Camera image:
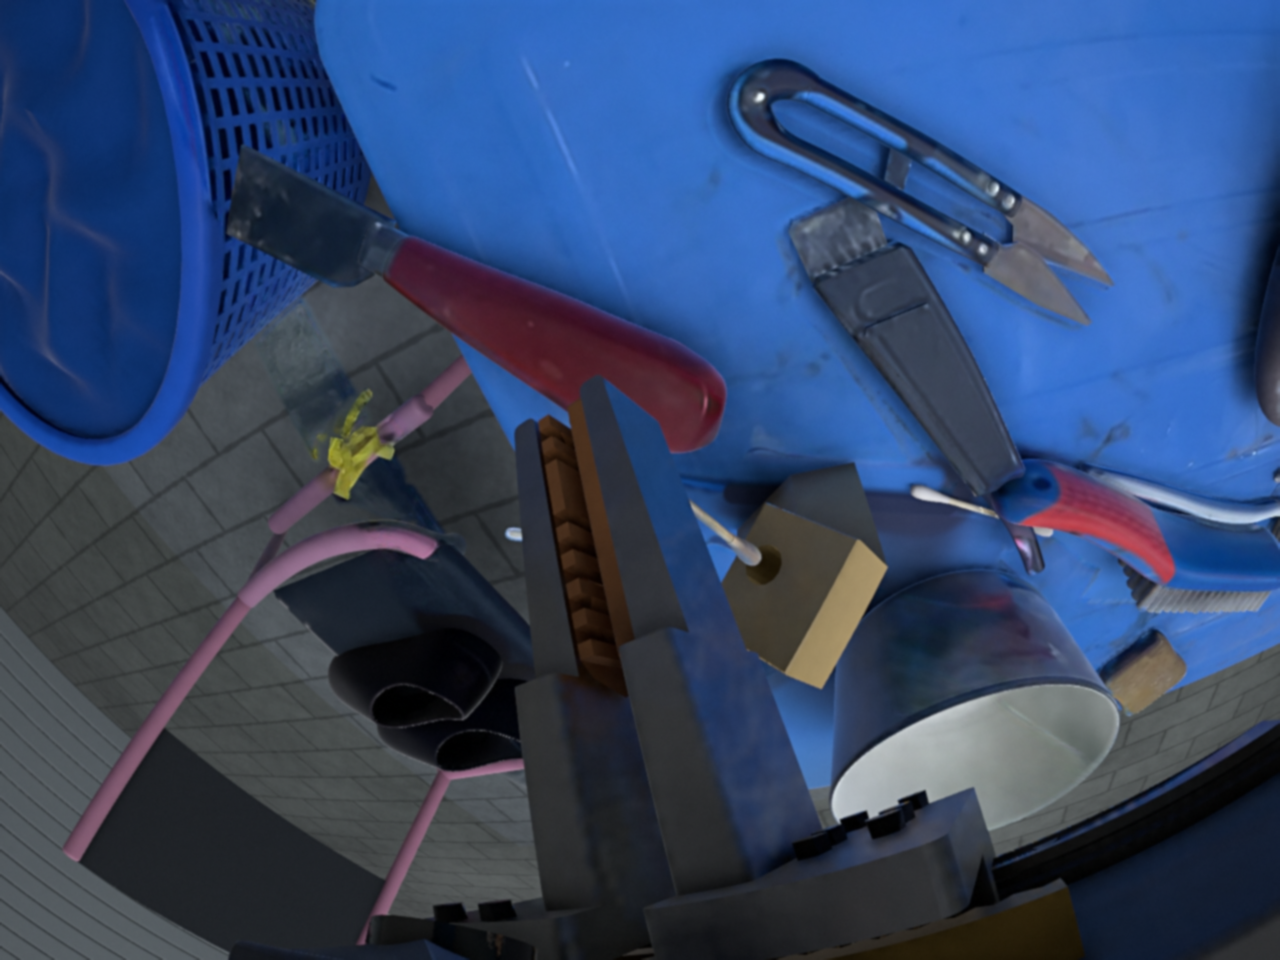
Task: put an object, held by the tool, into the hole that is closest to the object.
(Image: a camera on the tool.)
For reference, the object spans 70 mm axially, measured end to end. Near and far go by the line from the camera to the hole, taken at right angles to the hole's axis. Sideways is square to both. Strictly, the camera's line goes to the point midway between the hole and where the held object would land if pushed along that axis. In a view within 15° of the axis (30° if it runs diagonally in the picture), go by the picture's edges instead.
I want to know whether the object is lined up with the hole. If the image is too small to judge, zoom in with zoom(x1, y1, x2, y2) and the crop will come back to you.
zoom(670, 440, 830, 600)
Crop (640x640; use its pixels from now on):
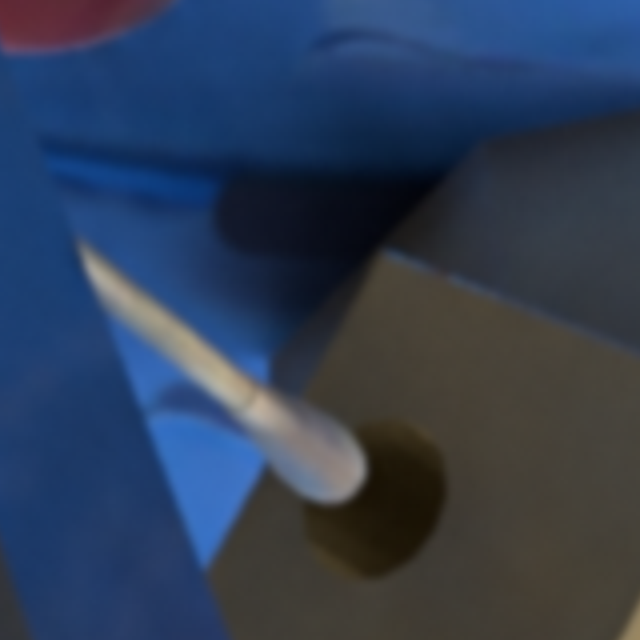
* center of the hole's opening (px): (374, 499)
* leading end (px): (343, 477)
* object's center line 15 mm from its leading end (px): (237, 391)
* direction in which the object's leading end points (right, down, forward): [0.53, 0.41, 0.74]
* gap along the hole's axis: 7.0 mm
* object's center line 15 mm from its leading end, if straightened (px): (204, 384)
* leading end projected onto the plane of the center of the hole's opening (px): (400, 515)

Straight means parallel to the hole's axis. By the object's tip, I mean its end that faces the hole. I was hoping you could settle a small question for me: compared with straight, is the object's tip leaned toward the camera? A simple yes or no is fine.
No

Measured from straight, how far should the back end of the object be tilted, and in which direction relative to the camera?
8.1°, away from the camera

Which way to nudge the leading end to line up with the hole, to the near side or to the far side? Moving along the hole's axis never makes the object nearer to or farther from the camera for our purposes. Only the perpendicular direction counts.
far side

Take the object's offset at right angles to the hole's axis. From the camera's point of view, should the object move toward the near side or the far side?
Toward the far side.
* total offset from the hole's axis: 2.4 mm
